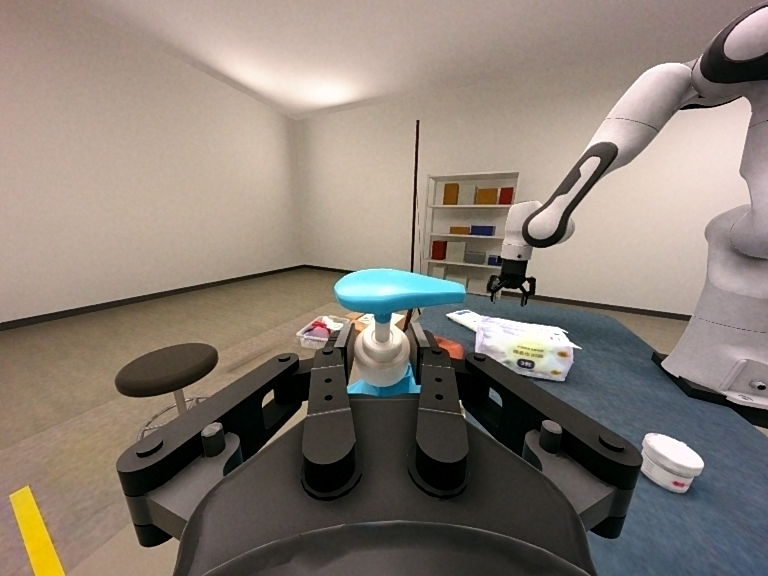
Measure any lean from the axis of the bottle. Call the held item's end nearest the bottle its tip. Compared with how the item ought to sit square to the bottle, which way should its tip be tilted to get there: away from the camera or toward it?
Toward it
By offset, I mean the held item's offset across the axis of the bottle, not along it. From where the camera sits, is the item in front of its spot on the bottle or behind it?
in front
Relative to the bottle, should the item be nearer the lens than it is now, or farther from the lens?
Farther
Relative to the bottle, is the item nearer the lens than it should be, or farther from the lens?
Nearer
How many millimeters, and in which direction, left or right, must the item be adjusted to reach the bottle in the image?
8 mm, right
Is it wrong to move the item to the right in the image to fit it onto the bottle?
No
